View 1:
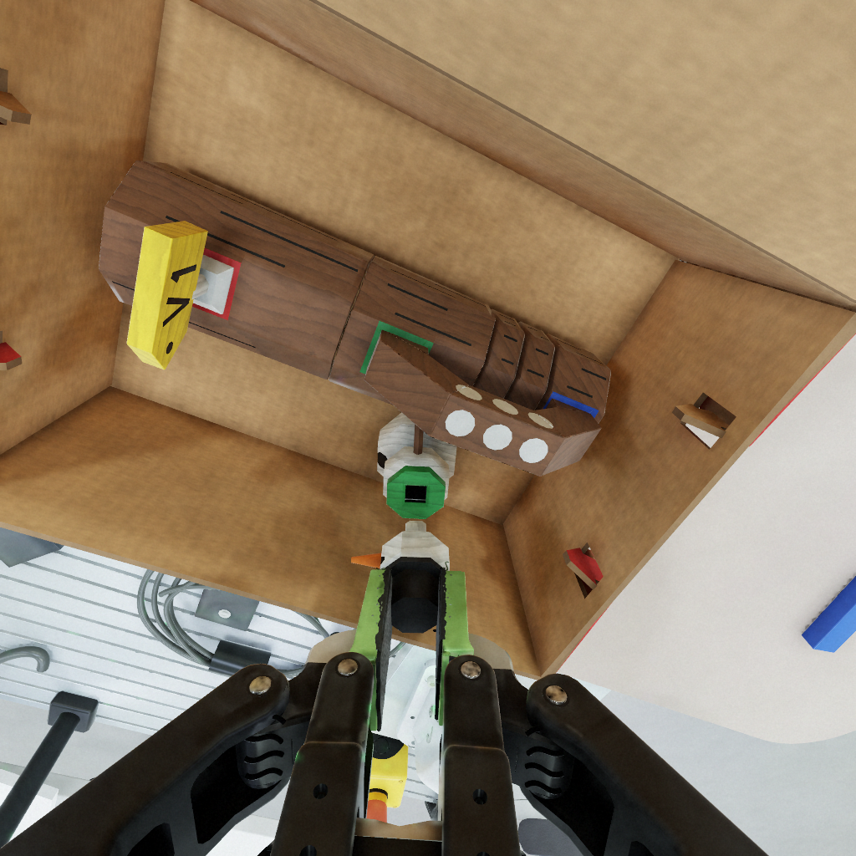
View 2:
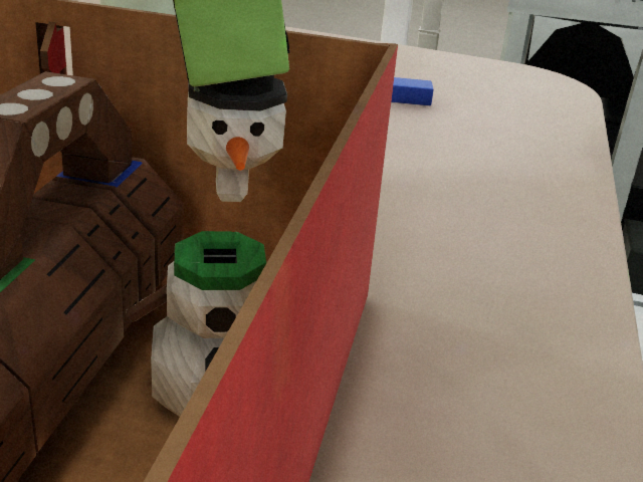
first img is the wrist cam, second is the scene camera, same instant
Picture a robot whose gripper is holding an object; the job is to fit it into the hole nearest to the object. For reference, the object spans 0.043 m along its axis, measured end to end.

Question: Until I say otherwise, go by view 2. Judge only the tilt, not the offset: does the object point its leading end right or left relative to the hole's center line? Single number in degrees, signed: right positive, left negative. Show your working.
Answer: Leading end at (230, 197)
30 mm back along its center line: (237, 89)
If it were straight, that would be at (233, 89)
The difference has a component of 3.3 px right
At about 4.04 px/mm, that's 3.3 / 4.04 = 0.8 mm
Its rear end leans asin(0.8 / 30) = 2° that way, so its leading end points left
Final answer: -2
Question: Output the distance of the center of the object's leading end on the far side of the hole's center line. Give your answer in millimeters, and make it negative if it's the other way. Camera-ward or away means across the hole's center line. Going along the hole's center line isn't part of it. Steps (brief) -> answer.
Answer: View 2: leading end at (230, 197), hole at (220, 252)
View 1: leading end at (415, 525), hole at (415, 495)
Let g be the gap along the axis, d the offset away from view 2's camera, and s the offset to the right in view 2
s ≈ 2.5 mm
In view 2 it looks 14.8 mm out along the axis: 0.86 g + 0.5 d = 14.8
In view 1 it looks 0.3 mm across the axis (right is positive): 1.0 d - 0.08 s = 0.3
Solving: g = 16.9 mm, d = 0.5 mm
Final answer: 0.5
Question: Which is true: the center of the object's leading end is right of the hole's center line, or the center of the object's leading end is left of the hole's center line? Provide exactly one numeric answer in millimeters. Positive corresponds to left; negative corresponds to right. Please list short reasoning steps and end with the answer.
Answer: Leading end at (230, 197), hole at (220, 252)
Gap along the axis ≈ 16.8 mm
Pushed straight in, it lands at (229, 252)
Its miss has a component of 8.9 px right
Scale that way ≈ 3.64 px/mm
Offset = 8.9 / 3.64 = 2.4 mm
Final answer: -2.4
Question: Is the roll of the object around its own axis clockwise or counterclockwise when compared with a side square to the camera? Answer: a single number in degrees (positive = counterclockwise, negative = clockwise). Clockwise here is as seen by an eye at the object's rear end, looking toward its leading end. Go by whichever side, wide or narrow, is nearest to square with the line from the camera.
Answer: 4
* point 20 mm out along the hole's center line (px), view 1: (415, 526)
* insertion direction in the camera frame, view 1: [-0.01, -0.46, 0.89]
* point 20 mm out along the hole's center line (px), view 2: (221, 187)
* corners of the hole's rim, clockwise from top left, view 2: (201, 243), (238, 243), (239, 262), (201, 262)
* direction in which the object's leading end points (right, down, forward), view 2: [-0.11, 0.87, 0.48]
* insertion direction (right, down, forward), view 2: [-0.08, 0.87, 0.48]
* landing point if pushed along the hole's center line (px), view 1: (416, 500)
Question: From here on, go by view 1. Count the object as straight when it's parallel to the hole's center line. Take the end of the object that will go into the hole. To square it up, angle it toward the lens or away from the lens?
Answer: Away from the lens
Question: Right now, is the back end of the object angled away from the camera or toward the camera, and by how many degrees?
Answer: Away from the camera, 2 degrees
